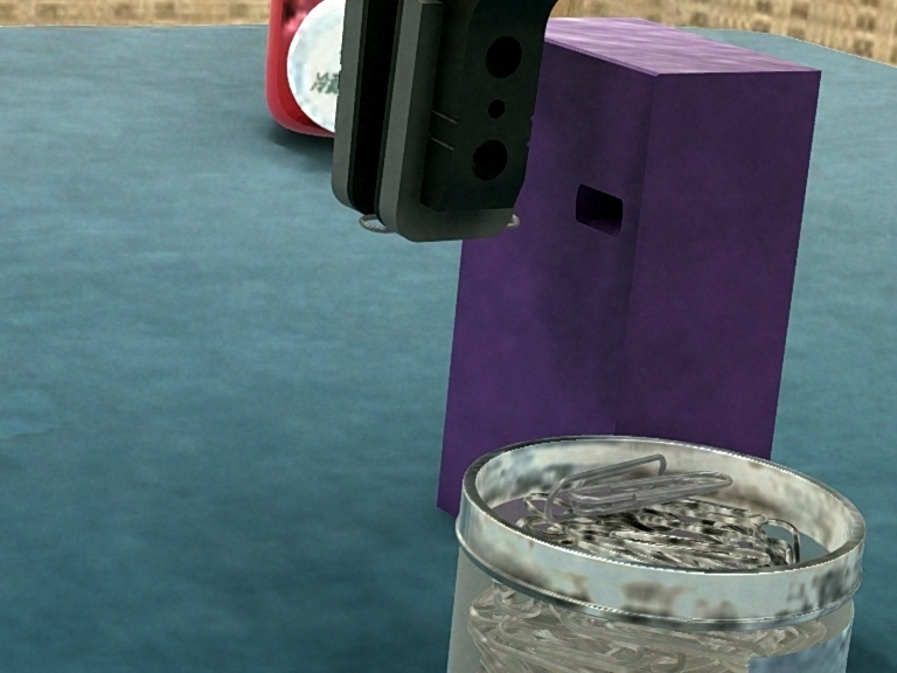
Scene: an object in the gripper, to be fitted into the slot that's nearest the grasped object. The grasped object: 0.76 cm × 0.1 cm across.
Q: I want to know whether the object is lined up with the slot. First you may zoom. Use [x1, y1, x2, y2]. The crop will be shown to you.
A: [470, 100, 680, 310]
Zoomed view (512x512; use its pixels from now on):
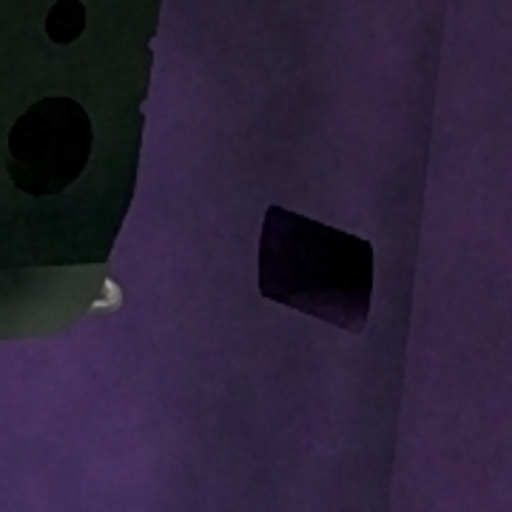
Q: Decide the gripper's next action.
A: Turn the object 8 degrees counterclockwise, as seen from its rear end. Then guide it straight in.
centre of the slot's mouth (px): [314, 268]
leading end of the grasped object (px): [113, 287]
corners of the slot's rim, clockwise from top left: [264, 200], [376, 244], [366, 338], [254, 292]
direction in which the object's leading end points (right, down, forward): [0.84, -0.07, 0.54]
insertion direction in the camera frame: [0.84, -0.07, 0.54]
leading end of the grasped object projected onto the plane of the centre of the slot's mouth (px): [308, 276]
